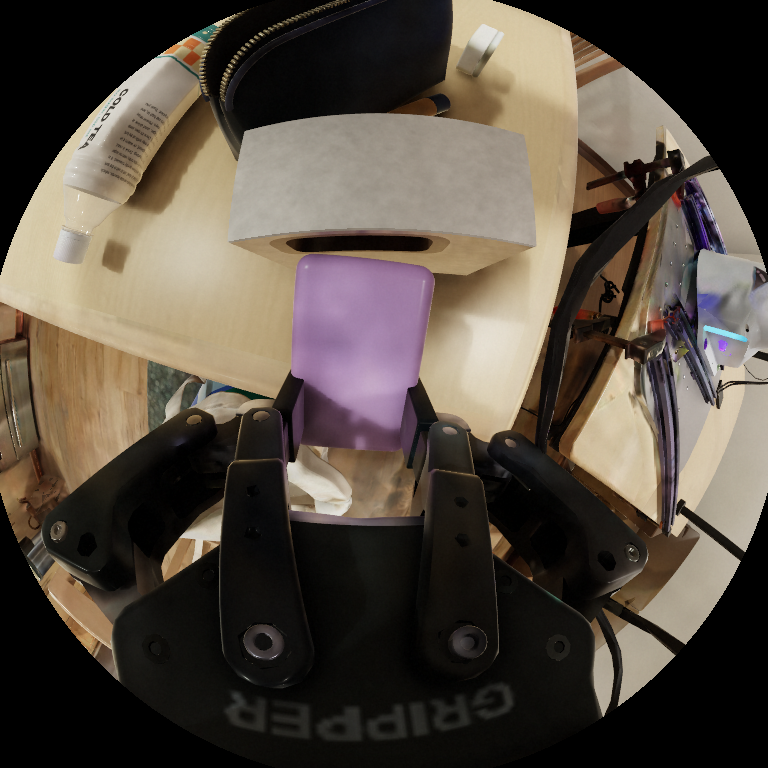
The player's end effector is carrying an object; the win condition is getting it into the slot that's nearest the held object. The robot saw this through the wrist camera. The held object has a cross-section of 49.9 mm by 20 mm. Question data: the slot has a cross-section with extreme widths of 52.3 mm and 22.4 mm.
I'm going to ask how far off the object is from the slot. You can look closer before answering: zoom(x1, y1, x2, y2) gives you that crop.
zoom(170, 180, 530, 540)
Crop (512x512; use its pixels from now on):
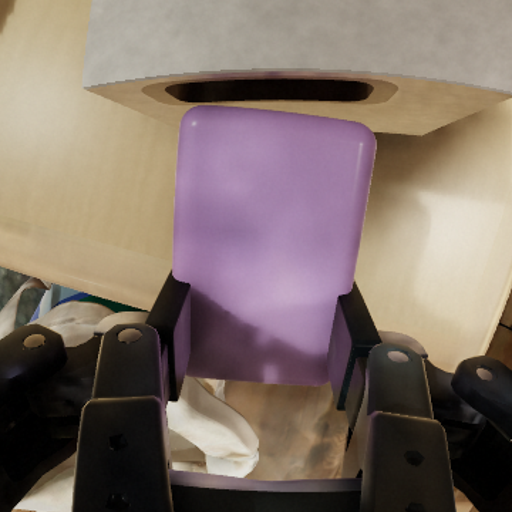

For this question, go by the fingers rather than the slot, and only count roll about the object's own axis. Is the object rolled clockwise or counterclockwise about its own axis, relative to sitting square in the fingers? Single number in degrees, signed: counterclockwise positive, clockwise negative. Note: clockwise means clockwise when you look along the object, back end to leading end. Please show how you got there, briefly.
Across its leading end, its midline runs from (192, 104) to (367, 124)
Square in the fingers, that would run from (192, 104) to (367, 124)
So it's rolled about 0°
Answer: 0

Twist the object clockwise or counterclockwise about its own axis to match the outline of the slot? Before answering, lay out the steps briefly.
Across its leading end, its midline runs from (192, 104) to (367, 124)
Matched to the slot, that would run from (195, 105) to (369, 124)
So it's rolled about 6° clockwise
Answer: counterclockwise

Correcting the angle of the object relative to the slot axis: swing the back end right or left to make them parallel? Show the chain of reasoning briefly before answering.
Leading end at (280, 111)
50 mm back along its center line: (261, 291)
If it were straight, that would be at (278, 300)
The difference has a component of 17.8 px left
At about 3.59 px/mm, that's 17.8 / 3.59 = 5.0 mm
Its back end leans asin(5.0 / 50) = 6° that way, so its leading end points right
Answer: right

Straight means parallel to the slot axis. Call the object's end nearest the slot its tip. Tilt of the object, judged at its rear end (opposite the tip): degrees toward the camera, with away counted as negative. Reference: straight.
-8°

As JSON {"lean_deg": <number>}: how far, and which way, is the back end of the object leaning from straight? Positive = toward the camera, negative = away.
{"lean_deg": -8}
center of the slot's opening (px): (269, 90)
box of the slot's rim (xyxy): [156, 82, 378, 104]
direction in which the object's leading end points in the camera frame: [0.13, -0.92, -0.38]
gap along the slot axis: 5.8 mm
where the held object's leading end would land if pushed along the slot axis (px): (281, 90)
